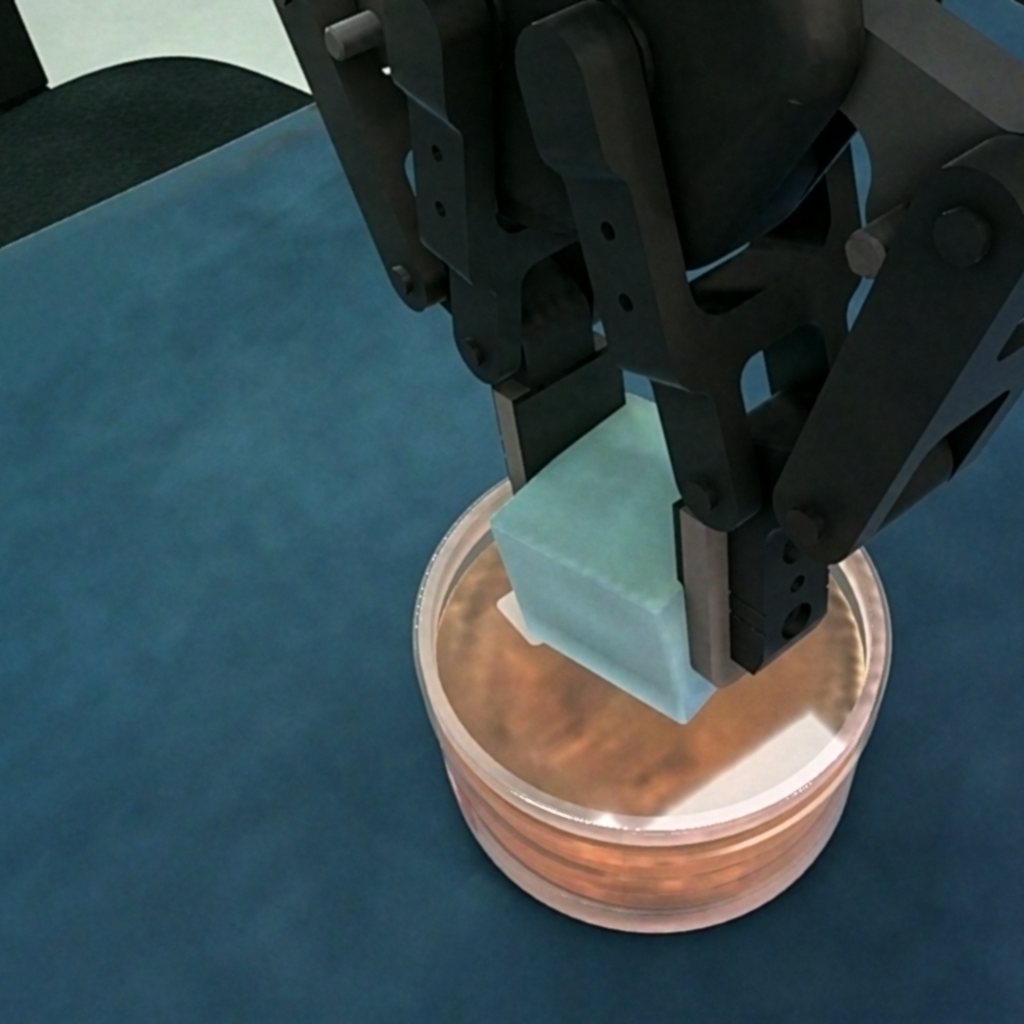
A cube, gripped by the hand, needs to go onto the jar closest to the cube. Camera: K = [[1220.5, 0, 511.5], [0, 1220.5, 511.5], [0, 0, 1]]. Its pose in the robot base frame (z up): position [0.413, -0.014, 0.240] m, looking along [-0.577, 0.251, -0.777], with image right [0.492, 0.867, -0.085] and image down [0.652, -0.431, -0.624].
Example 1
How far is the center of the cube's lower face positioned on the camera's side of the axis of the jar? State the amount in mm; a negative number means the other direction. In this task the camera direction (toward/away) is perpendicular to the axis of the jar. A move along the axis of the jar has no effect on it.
+5
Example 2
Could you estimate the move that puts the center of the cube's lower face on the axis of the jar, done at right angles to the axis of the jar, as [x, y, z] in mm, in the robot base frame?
[-6.1, -0.1, 0.0]
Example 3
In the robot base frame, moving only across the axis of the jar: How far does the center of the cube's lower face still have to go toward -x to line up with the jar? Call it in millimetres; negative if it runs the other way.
+6
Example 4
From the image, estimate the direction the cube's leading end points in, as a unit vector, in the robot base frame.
[0.15, 0.08, -0.98]
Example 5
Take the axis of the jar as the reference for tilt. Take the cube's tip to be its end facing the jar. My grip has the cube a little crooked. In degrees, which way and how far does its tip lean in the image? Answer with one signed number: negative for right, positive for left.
-9°
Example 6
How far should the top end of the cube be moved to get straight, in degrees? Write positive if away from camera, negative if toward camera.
-5°
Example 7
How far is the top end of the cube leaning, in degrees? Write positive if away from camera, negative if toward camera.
+5°
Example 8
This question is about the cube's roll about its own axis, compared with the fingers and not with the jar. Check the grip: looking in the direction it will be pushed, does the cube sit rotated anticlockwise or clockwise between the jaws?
It sits rotated anticlockwise between the jaws.
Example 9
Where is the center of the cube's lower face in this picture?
(666,609)
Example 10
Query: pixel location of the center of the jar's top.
(646,610)
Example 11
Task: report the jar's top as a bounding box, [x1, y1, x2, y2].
[413, 435, 891, 833]
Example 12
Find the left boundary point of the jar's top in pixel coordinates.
(413,605)
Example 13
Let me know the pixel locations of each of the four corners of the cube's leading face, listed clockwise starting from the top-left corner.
(650,507), (810,583), (685,729), (526,634)
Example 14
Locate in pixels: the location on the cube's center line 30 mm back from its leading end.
(640,493)
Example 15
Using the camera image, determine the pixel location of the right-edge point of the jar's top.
(890,616)
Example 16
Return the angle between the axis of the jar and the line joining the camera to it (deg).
34°
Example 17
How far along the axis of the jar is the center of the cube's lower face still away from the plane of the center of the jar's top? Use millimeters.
8 mm
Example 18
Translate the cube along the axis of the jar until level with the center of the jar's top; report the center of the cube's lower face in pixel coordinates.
(665,633)
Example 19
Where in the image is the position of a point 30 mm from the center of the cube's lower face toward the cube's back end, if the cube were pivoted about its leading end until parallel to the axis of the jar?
(668,503)
